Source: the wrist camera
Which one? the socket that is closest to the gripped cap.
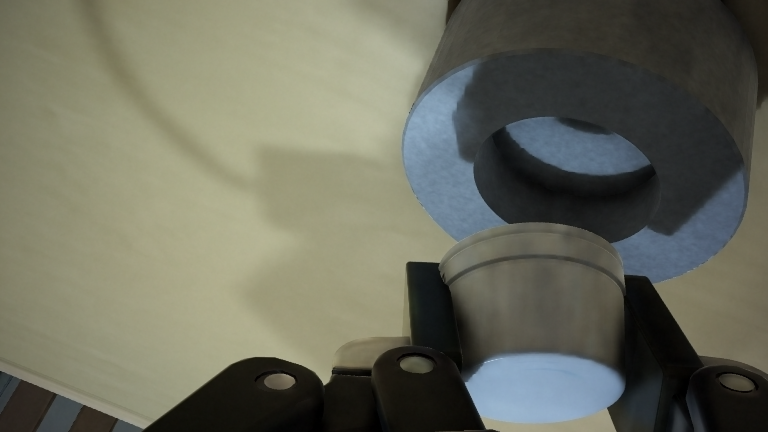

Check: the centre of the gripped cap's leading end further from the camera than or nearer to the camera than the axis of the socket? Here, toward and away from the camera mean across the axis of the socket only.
Further

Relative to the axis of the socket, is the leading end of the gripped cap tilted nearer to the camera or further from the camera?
Nearer

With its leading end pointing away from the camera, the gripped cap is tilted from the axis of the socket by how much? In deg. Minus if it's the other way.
-5

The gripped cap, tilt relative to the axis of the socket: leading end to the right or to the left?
Left

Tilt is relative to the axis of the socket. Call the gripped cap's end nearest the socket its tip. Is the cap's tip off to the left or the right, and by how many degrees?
The left, 15°
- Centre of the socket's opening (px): (564, 186)
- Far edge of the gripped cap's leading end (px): (516, 314)
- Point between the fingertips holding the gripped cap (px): (519, 316)
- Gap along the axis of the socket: 21.4 mm
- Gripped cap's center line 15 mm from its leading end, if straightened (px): (510, 340)
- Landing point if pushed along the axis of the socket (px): (552, 185)
